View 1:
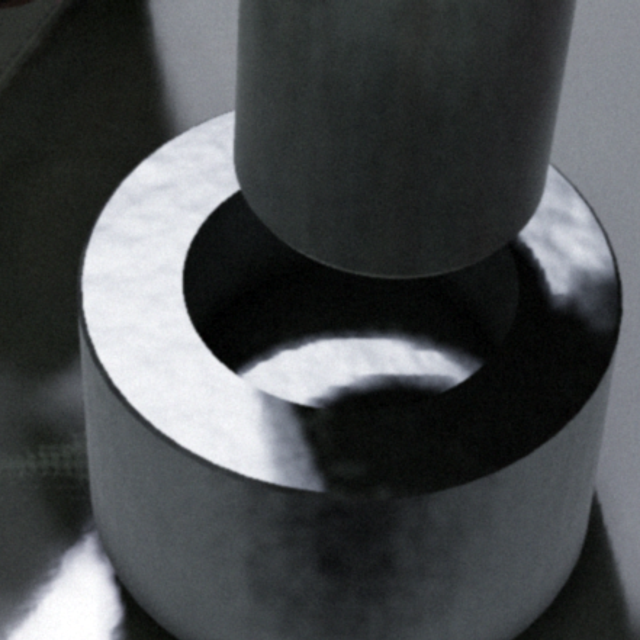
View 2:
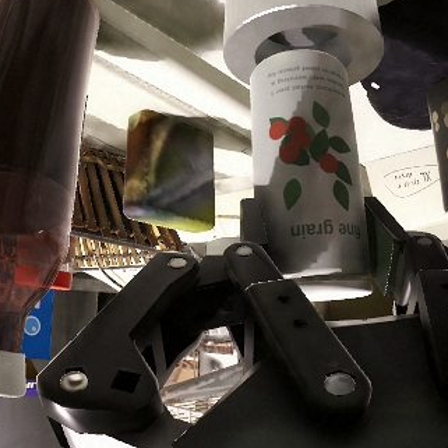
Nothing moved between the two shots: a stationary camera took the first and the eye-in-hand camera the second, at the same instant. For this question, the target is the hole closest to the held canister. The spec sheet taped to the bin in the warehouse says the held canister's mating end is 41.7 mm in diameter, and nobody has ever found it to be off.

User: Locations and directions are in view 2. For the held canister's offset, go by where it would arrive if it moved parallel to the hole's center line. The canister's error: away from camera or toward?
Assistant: Toward the camera.

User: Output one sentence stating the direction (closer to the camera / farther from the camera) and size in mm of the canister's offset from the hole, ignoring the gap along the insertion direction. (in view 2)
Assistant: The canister is 8.1 mm closer to the camera.

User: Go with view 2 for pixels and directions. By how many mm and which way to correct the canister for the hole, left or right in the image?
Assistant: 3.0 mm right
